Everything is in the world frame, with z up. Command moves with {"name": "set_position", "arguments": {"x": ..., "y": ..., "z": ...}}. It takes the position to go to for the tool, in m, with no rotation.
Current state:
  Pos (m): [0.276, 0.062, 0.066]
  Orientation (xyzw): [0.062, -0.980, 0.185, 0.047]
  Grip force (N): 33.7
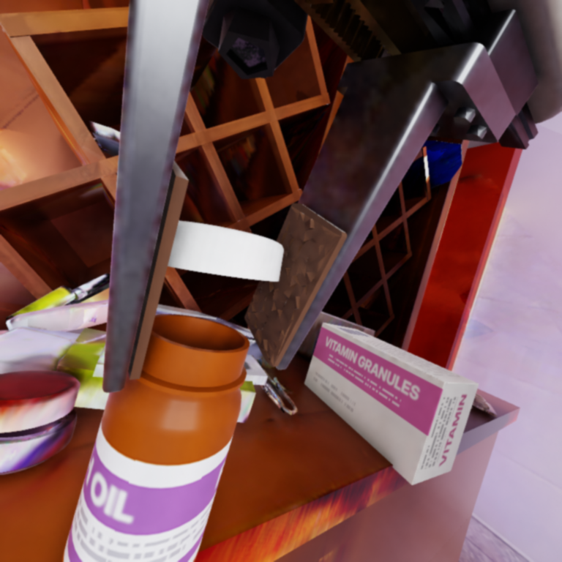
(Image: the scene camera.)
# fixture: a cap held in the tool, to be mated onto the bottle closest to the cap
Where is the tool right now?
[0.276, 0.062, 0.066]
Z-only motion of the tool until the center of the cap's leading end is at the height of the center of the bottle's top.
{"name": "set_position", "arguments": {"x": 0.276, "y": 0.062, "z": 0.047}}
